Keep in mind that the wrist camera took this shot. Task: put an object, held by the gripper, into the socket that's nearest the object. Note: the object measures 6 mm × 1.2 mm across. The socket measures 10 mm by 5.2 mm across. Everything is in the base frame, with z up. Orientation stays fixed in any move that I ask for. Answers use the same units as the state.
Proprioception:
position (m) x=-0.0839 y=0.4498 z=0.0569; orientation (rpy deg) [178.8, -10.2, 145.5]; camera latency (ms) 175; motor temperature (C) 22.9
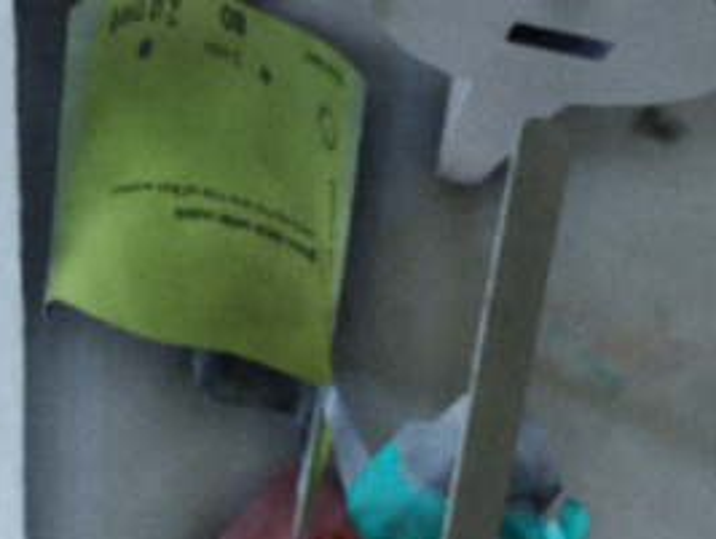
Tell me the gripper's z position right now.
0.0569 m
